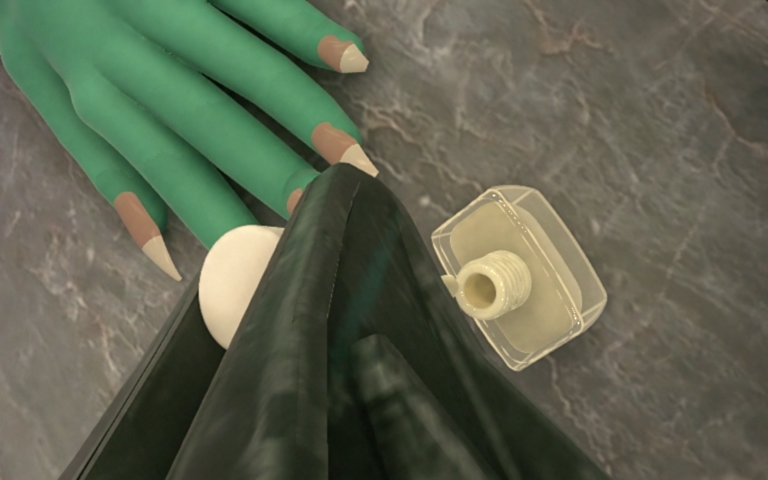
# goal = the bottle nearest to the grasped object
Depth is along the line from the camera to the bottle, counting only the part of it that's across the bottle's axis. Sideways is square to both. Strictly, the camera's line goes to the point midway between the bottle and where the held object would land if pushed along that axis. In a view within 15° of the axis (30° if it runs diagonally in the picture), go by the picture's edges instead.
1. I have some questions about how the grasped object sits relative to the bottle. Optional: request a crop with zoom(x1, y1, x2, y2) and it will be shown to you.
zoom(420, 250, 520, 350)
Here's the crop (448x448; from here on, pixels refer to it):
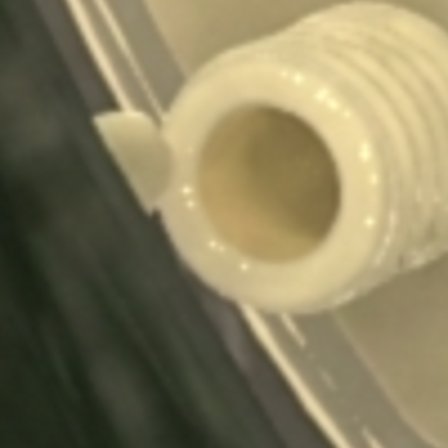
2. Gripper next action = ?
Swing the grasped object's rear end 7 degrees toward the bottom of the picture, pivoting on its leading end. Shift the grasped object 2 mm toward the bottom of the picture and 1 mm nearer to the camera. Then guide it straight in.
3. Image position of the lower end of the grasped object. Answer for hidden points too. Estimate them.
[158, 167]
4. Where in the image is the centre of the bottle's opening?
[266, 185]
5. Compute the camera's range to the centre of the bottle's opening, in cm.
14.4 cm
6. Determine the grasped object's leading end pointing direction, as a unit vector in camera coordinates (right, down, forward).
[0.51, 0.05, 0.86]
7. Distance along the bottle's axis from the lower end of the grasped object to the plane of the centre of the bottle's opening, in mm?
8 mm
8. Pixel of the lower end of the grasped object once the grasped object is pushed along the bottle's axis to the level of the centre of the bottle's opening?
[222, 146]
